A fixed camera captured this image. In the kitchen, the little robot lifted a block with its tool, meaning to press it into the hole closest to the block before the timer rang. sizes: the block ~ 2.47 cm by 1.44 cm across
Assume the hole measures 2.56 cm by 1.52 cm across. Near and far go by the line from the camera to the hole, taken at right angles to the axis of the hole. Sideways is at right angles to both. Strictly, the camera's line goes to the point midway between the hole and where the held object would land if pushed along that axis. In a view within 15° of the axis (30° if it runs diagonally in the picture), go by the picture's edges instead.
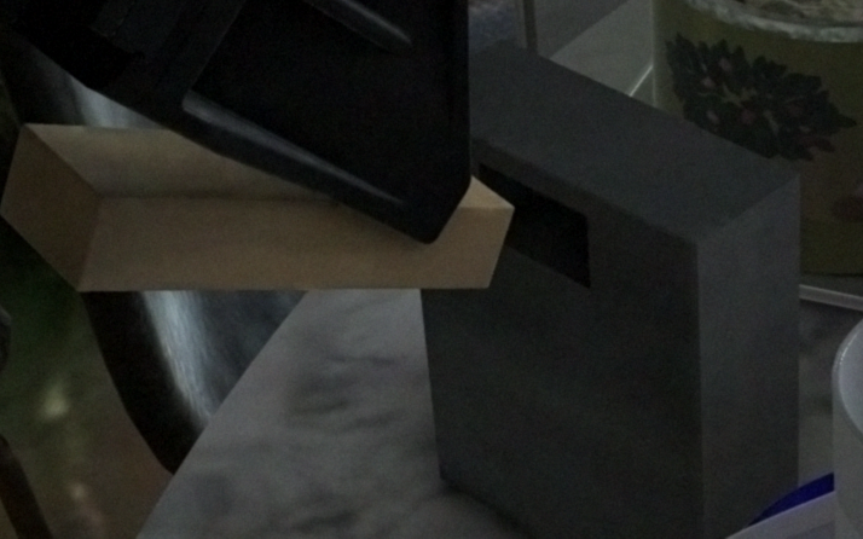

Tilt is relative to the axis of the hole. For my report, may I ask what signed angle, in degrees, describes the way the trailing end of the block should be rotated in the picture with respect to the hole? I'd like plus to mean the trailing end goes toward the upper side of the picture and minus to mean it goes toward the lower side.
-24°
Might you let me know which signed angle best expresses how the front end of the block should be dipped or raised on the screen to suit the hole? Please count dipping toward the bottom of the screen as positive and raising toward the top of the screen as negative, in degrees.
-24°
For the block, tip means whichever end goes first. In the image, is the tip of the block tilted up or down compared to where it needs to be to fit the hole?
down
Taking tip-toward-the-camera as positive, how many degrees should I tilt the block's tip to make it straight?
13 degrees
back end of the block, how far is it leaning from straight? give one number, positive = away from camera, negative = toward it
-13°
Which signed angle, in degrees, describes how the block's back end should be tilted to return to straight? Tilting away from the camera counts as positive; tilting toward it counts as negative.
+13°
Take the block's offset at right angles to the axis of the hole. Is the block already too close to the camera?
Yes
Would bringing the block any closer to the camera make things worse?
Yes
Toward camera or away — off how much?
13.3 mm toward the camera.
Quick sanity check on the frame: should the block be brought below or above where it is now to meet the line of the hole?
Below
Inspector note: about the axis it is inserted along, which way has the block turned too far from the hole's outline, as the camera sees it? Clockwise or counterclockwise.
clockwise
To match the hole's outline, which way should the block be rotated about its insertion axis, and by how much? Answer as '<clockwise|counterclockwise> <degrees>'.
counterclockwise 3
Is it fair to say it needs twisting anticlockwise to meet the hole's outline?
Yes
